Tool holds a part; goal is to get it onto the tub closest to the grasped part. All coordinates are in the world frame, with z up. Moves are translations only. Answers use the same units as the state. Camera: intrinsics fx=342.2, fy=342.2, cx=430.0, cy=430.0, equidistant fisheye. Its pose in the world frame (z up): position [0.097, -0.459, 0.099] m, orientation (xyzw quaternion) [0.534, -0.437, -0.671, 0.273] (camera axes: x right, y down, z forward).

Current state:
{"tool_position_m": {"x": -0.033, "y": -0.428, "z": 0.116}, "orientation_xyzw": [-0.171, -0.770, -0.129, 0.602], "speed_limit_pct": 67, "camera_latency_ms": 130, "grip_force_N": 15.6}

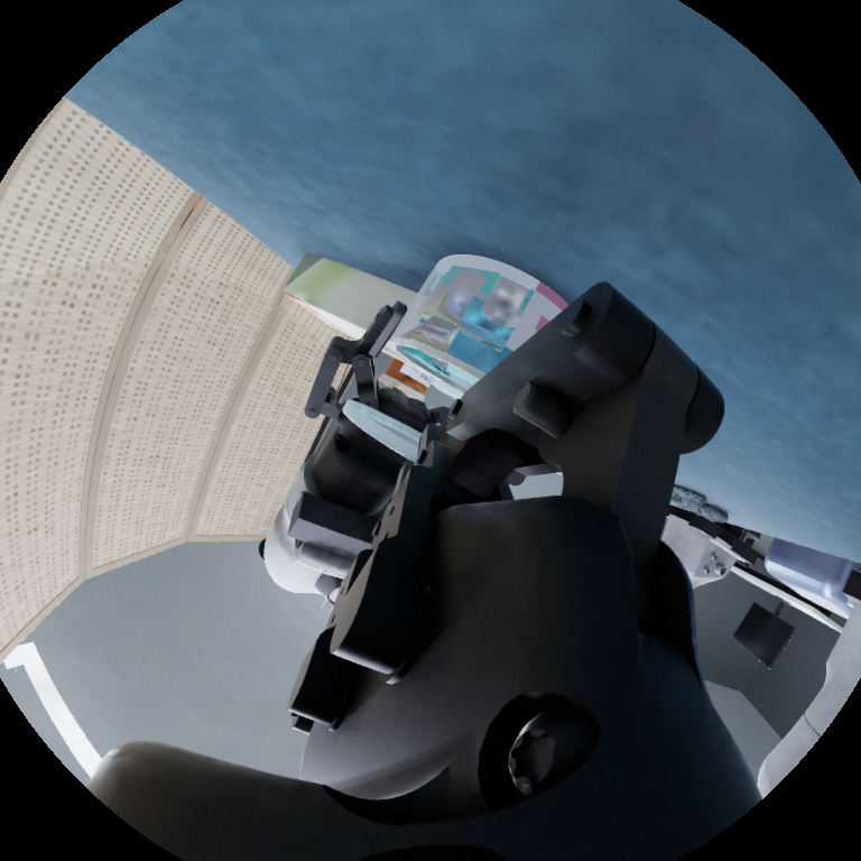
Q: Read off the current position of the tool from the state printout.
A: {"x": -0.033, "y": -0.428, "z": 0.116}
